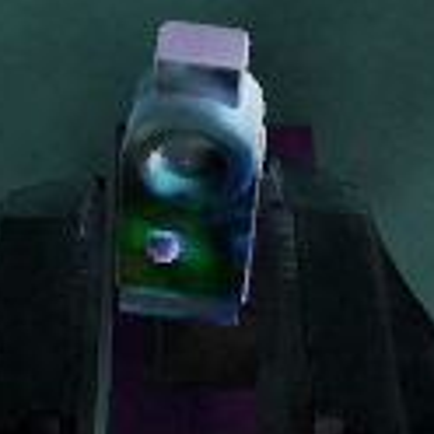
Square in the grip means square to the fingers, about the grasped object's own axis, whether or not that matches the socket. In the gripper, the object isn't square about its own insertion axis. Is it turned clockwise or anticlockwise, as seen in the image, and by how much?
clockwise, 6.4°
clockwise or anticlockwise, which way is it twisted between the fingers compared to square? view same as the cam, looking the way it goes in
clockwise
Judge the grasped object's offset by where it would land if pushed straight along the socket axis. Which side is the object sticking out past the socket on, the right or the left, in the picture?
left
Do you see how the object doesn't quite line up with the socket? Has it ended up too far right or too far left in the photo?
It's ended up too far left.
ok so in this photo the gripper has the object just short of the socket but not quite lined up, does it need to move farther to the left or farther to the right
farther to the right
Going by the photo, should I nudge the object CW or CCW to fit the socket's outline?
Nudge it 7.7° CCW.
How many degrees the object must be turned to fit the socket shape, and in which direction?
7.7° counterclockwise
